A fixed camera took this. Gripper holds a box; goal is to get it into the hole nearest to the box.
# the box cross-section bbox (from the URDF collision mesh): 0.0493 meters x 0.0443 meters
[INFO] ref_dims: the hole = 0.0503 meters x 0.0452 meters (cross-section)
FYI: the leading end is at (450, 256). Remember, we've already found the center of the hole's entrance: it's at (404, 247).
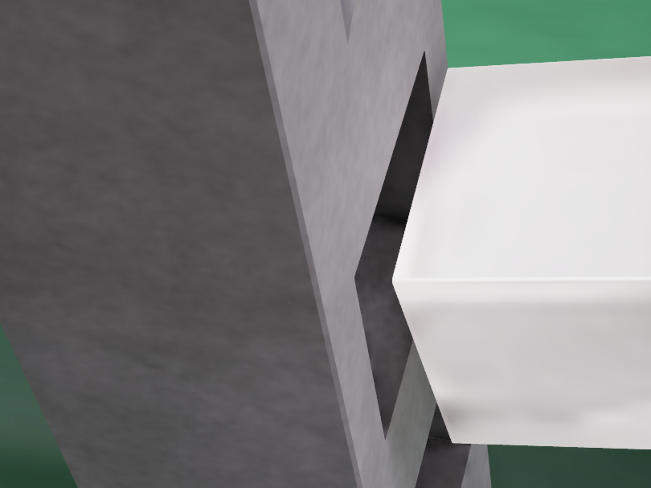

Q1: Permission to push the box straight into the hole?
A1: No. Tilt the box's back end 7° down in the image and 6° away from the camera, pivoting on its leading end. Move the box 0.0007 m up in the image and 0.0084 m toward the camera. Then slide it straight in.
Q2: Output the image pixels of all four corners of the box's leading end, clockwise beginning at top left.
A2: (448, 66), (498, 236), (452, 444), (391, 281)
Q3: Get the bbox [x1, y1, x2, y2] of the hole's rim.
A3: [354, 49, 445, 441]
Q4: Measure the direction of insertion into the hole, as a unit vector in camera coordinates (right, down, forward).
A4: [-0.95, -0.12, 0.29]
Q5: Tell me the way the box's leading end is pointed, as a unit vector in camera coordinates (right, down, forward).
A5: [-0.92, 0.00, 0.38]
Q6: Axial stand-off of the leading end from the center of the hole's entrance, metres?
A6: 0.0065 m
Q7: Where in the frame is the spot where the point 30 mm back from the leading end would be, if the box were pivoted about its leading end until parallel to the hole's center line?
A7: (623, 275)
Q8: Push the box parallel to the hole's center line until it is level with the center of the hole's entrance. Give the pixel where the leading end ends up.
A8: (414, 252)
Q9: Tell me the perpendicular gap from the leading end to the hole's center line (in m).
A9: 0.0084 m
